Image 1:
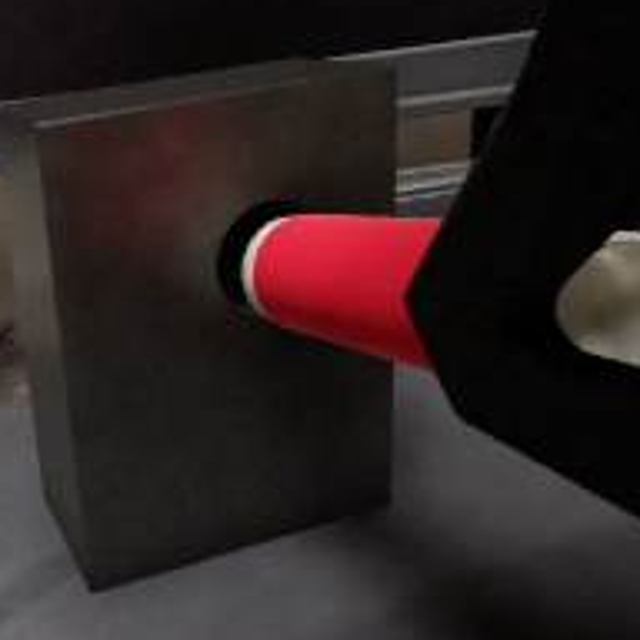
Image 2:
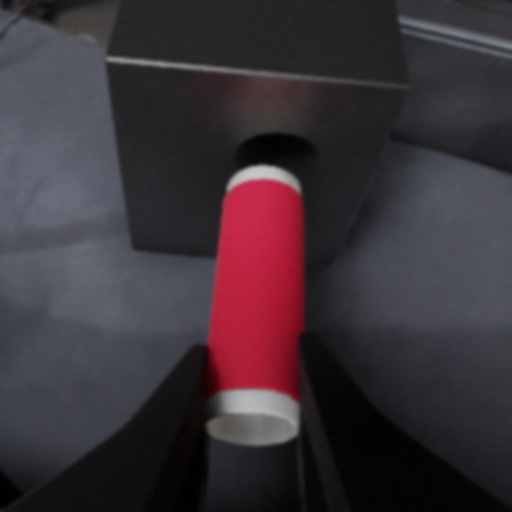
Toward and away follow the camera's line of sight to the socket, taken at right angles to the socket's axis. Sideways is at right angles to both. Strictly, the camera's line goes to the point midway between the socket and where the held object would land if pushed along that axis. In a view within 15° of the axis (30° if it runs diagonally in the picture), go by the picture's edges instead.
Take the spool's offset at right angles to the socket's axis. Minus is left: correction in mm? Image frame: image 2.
2.7 mm
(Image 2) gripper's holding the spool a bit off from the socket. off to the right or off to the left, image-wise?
to the left
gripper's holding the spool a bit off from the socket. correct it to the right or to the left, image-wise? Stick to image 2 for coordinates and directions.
to the right
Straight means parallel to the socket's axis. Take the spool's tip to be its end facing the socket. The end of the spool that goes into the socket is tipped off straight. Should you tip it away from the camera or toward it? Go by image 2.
toward
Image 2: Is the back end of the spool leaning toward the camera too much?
Yes
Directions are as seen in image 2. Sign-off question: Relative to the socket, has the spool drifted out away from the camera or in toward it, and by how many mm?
In toward the camera, 1.7 mm
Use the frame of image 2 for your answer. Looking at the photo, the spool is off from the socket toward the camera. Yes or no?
Yes
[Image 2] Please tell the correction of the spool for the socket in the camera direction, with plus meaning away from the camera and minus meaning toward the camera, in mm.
+1.7 mm
